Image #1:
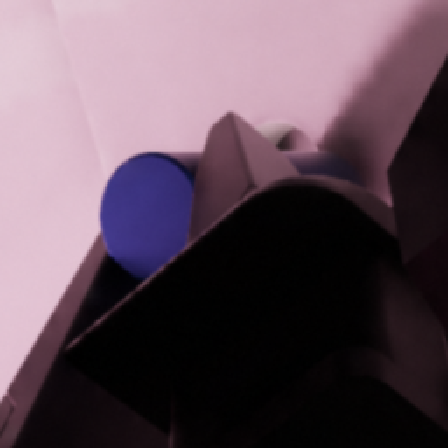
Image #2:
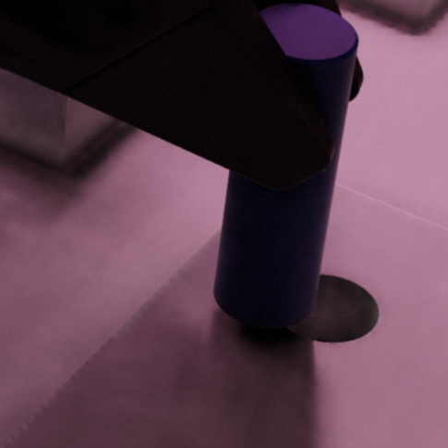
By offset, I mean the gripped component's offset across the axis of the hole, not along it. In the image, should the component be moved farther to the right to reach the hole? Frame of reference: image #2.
Yes

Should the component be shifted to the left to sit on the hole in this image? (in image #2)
No

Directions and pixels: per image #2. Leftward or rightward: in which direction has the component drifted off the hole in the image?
Leftward

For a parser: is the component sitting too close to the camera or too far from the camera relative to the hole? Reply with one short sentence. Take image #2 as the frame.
It is too close to the camera.
